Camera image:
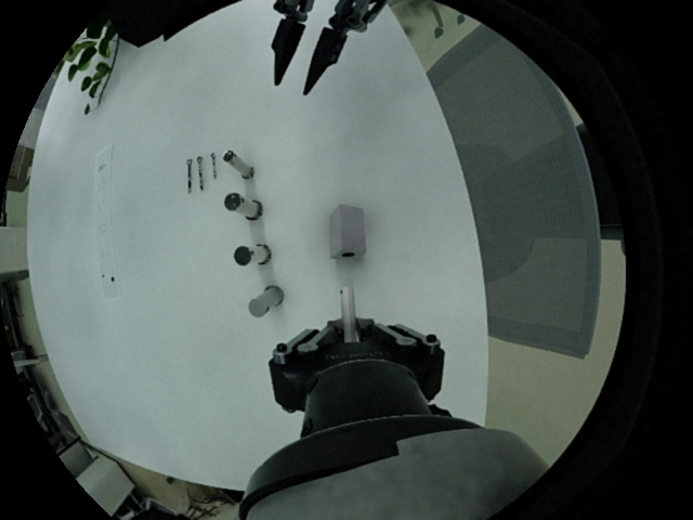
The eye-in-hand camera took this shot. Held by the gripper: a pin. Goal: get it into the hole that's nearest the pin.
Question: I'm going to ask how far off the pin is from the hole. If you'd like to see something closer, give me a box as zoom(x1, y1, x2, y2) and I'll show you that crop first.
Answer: zoom(280, 230, 390, 340)
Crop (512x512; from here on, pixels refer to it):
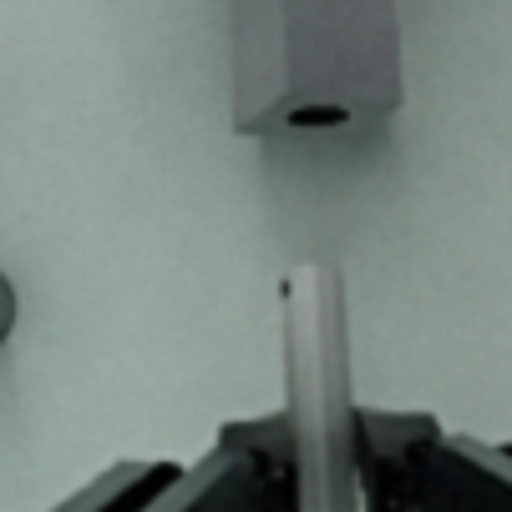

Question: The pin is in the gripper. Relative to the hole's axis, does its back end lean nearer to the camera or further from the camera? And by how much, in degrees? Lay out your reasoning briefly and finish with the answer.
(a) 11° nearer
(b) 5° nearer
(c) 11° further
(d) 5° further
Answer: If it were straight, the pin would be seen about 80° from end-on
It's seen about 69° from end-on
Its back end leans 80 - 69 = 11° nearer to the camera, so its leading end points further from the camera
Answer: a

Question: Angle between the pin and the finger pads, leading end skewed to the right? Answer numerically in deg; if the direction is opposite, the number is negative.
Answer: 0
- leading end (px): x=312, y=274
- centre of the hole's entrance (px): x=318, y=116
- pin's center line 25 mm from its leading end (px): x=318, y=385
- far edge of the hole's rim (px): x=318, y=126
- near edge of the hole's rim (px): x=317, y=106
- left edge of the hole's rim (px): x=285, y=118
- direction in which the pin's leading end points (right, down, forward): [-0.05, -0.88, 0.47]
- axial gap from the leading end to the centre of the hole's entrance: 34.2 mm
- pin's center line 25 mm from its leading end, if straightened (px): x=317, y=389
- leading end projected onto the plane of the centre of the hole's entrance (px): x=305, y=124
